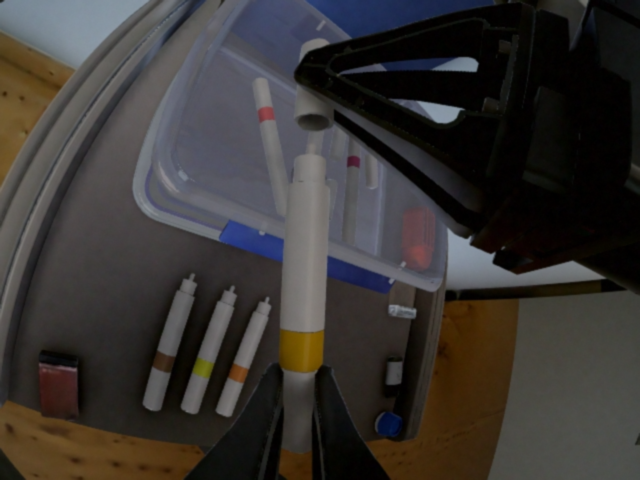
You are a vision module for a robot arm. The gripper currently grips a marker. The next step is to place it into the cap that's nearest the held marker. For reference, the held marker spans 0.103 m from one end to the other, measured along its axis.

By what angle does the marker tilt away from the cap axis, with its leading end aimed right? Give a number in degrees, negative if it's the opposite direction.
+0.4

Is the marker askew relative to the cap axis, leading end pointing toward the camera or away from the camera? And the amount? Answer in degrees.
Toward, 3.3°

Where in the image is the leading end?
(311, 143)

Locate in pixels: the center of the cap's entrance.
(313, 122)

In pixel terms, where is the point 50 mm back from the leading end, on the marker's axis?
(303, 295)

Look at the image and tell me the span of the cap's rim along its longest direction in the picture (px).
32 px

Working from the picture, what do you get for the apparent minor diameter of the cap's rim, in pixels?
16 px

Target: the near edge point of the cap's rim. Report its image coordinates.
(314, 113)

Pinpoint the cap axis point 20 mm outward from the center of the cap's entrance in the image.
(311, 175)

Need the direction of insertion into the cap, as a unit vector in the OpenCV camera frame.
[0.04, -0.98, 0.17]

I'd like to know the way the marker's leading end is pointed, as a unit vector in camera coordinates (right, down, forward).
[0.04, -0.99, 0.12]

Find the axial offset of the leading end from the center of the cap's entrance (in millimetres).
8 mm

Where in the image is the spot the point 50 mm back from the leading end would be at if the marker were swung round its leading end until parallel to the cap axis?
(304, 296)

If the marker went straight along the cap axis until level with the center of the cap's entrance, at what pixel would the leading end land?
(312, 123)

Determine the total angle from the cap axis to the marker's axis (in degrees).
3.3°
